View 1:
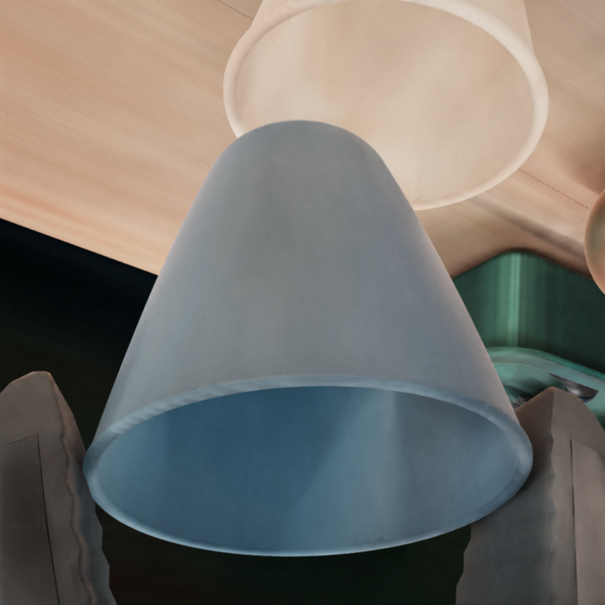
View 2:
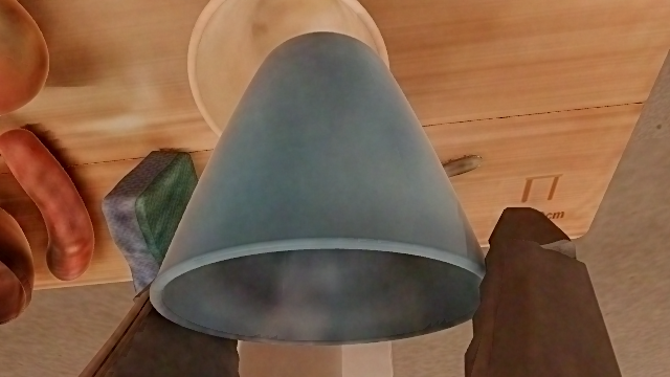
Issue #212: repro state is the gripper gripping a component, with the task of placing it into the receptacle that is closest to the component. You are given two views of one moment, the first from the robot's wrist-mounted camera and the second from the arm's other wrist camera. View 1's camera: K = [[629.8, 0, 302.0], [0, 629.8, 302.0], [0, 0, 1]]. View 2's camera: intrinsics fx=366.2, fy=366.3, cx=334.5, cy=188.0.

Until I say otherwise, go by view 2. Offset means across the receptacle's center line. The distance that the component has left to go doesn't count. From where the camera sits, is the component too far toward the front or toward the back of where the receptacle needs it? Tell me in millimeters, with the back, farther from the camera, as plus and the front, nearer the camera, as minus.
-12 mm

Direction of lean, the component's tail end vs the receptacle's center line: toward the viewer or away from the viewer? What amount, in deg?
18.1° away

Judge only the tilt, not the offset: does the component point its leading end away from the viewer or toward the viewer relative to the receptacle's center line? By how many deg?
18.1° toward

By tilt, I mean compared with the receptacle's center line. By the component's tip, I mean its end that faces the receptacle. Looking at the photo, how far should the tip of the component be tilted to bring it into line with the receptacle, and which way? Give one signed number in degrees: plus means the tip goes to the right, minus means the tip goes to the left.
1.7°

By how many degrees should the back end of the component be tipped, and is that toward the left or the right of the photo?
1.7°, toward the left.
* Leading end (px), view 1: (298, 192)
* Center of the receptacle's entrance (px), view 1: (377, 126)
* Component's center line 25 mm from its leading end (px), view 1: (300, 262)
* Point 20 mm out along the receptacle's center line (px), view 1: (368, 185)
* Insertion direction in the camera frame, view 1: [0.17, -0.90, 0.39]
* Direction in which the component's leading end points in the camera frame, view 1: [-0.03, -0.79, 0.61]
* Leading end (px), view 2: (324, 87)
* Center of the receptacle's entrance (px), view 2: (290, 87)
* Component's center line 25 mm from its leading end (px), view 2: (324, 138)
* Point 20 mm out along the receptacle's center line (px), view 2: (287, 107)
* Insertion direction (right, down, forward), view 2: [-0.03, -0.62, 0.78]
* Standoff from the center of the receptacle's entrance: 26 mm
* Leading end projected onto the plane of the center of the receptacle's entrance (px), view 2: (323, 63)
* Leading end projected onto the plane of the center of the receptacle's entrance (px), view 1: (313, 117)
